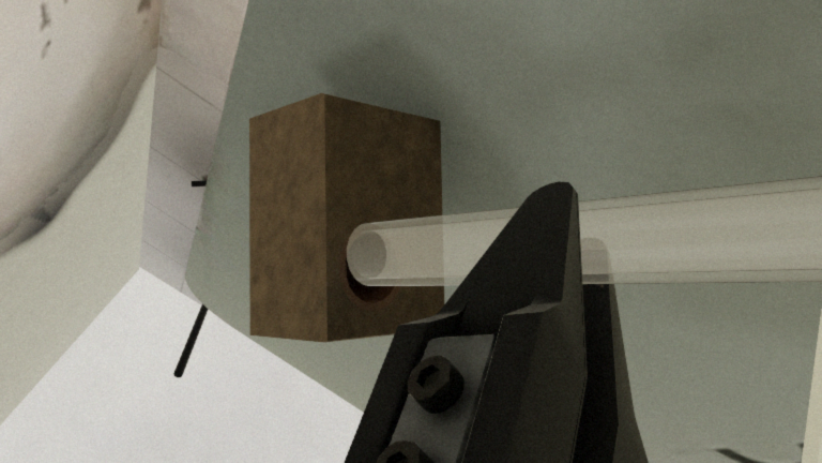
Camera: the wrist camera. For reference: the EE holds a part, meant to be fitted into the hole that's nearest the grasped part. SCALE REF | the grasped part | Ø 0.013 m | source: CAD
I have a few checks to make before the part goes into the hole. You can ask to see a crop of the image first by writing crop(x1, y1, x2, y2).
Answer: crop(280, 70, 620, 410)
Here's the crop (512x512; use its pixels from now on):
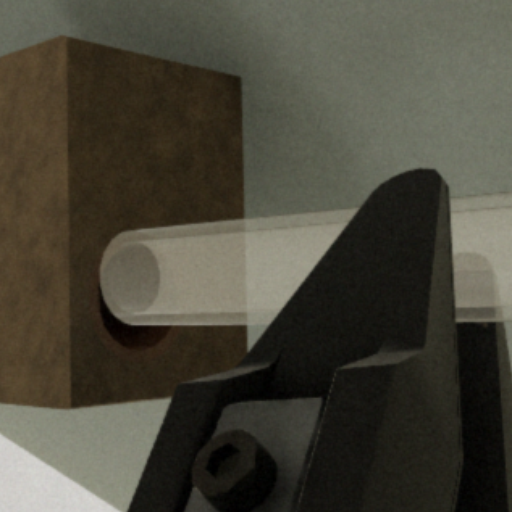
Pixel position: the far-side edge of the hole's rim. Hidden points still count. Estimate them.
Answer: [177, 294]
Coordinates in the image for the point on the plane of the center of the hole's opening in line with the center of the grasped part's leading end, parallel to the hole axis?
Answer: [101, 279]
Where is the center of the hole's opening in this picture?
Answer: [139, 297]
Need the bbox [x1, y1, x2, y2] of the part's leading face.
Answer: [99, 230, 167, 324]
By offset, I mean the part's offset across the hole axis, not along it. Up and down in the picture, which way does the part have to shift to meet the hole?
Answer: Down
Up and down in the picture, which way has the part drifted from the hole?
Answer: Up
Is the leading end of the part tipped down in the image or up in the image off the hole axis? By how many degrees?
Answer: 0 degrees
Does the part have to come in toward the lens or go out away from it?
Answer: out
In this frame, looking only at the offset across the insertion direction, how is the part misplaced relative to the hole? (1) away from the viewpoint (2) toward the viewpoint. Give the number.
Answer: 2
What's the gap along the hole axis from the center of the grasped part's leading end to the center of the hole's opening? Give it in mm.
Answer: 7.2 mm
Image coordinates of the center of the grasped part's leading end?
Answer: [134, 277]
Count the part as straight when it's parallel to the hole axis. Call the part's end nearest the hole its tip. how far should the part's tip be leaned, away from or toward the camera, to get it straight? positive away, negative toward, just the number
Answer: +3°
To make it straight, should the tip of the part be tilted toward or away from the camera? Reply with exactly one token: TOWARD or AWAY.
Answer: AWAY
